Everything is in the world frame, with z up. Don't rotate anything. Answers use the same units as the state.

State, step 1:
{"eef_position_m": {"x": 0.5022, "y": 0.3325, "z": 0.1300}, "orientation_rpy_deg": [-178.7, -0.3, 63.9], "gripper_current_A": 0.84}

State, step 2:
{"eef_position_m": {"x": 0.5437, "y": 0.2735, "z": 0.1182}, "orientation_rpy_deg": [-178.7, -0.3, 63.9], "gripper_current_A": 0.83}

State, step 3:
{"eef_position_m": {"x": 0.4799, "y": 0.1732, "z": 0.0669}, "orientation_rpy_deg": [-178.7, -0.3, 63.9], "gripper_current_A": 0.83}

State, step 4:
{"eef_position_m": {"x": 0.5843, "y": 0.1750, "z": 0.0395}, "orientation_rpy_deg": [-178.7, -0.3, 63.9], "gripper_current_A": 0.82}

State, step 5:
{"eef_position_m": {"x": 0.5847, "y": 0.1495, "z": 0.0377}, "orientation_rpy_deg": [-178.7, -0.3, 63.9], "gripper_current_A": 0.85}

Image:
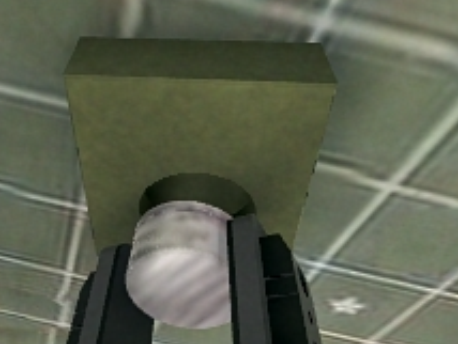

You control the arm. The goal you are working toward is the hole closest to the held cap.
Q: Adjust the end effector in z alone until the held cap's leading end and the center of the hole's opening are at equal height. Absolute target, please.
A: {"x": 0.5847, "y": 0.1495, "z": 0.0279}
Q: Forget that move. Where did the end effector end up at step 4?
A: {"x": 0.5843, "y": 0.1750, "z": 0.0395}
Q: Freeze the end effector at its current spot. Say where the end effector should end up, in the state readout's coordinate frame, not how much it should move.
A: {"x": 0.5847, "y": 0.1495, "z": 0.0377}
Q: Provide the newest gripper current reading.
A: 0.85 A
